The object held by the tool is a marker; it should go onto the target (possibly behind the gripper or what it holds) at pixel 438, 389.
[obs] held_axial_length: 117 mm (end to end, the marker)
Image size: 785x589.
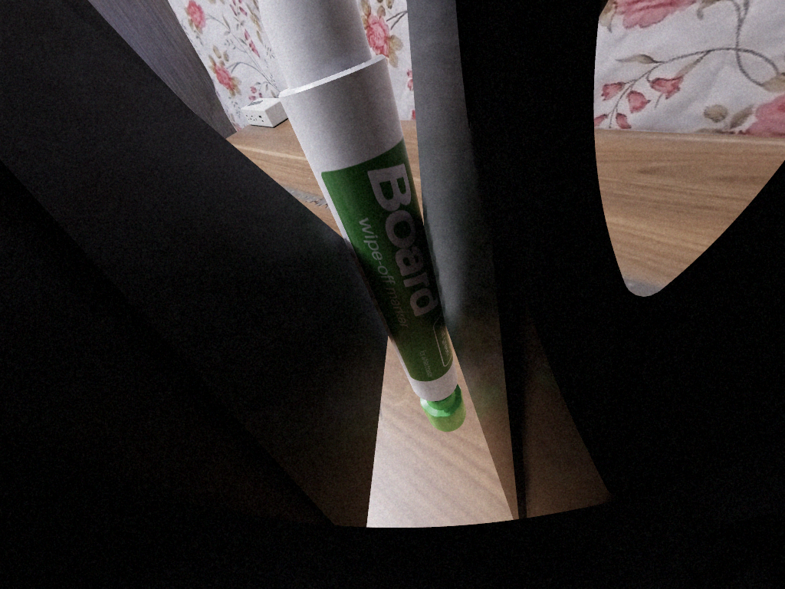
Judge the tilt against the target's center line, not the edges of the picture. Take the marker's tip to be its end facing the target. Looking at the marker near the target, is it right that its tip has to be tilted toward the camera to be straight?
No
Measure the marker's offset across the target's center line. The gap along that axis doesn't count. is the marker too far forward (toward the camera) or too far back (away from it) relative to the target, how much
too far back, 2 mm
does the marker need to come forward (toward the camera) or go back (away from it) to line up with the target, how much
forward, 2 mm
